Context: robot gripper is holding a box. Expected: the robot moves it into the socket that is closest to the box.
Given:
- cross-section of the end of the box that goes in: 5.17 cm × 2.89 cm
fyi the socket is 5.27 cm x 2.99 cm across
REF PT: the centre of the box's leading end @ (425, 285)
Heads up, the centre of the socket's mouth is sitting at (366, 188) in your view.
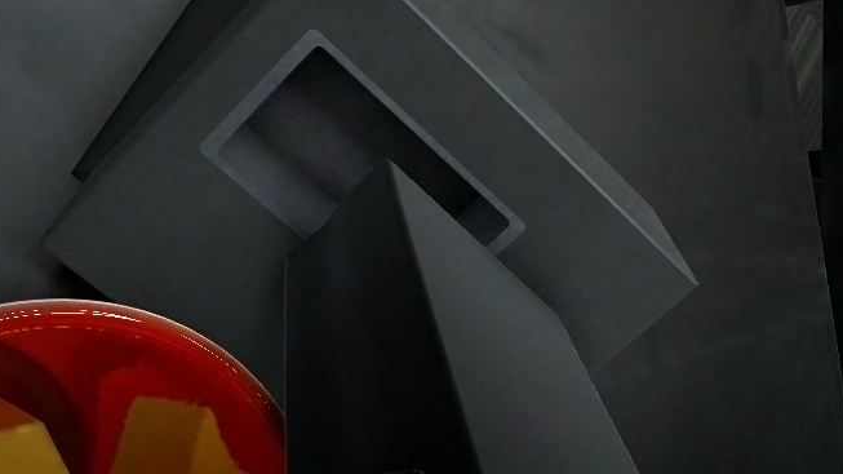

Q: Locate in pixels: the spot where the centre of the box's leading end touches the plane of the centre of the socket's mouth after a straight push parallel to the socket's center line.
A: (424, 281)
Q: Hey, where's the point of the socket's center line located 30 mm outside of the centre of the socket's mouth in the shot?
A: (362, 253)
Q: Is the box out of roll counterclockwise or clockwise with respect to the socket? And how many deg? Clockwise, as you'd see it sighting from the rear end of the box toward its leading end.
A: clockwise, 1°
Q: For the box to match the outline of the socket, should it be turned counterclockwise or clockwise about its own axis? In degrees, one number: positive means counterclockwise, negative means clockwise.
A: 1
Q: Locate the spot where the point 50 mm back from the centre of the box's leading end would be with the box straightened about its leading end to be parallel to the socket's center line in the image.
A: (435, 429)
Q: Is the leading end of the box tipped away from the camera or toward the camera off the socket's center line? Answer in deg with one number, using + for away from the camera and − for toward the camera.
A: 1
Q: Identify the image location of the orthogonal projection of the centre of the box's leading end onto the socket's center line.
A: (366, 192)
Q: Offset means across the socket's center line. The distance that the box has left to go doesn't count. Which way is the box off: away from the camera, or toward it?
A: away
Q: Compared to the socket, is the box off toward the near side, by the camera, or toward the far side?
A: Toward the far side, 20.6 mm.
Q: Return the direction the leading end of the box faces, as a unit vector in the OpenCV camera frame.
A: [-0.14, -0.35, 0.93]
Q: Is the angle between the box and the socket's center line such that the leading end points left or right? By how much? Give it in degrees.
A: left, 5°
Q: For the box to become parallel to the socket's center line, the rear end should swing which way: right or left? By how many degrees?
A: left, 5°
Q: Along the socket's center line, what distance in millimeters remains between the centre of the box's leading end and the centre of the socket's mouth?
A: 1.9 mm
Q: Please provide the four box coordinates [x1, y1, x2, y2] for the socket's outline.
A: [213, 43, 512, 318]
